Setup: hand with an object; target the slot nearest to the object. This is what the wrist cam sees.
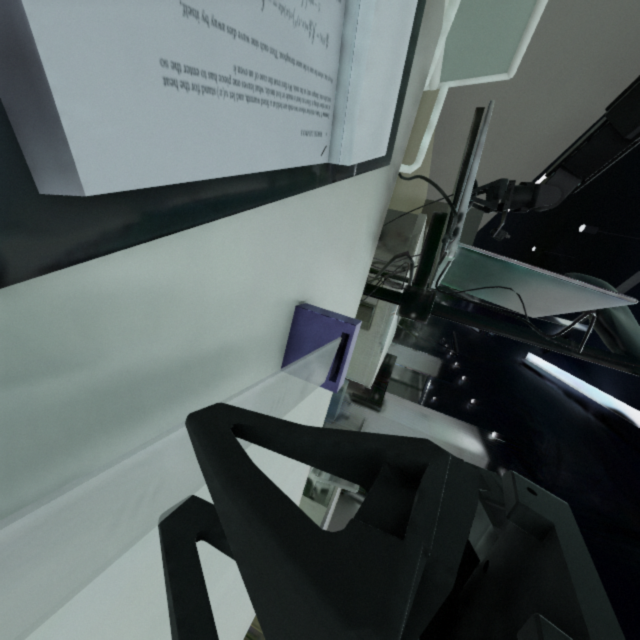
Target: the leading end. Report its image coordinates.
x=332, y=360
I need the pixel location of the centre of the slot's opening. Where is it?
x=338, y=357
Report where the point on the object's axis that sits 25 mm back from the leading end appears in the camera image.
x=320, y=368
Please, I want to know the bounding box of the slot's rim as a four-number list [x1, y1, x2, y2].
[328, 332, 349, 382]
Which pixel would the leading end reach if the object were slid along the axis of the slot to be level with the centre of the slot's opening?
x=337, y=354
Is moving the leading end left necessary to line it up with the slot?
no
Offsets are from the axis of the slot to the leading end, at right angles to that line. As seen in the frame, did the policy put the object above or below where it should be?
Above
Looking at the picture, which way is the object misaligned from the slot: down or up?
Up
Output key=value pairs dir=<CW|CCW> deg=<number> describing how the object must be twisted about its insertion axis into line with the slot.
dir=CCW deg=5.6
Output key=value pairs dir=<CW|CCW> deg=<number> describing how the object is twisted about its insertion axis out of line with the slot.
dir=CW deg=5.6
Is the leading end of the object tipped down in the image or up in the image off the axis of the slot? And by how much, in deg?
1.4 degrees down
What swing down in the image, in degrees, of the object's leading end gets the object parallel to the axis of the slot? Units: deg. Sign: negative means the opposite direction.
-1.4
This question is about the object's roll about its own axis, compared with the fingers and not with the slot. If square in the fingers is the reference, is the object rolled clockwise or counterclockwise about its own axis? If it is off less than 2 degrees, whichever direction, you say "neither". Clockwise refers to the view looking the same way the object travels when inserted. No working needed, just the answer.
neither
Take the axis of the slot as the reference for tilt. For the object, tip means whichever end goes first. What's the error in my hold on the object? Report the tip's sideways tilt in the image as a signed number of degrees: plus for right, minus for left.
3.6°
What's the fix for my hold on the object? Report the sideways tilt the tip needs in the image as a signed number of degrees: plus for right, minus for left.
-3.6°
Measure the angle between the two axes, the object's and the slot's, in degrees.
3.9
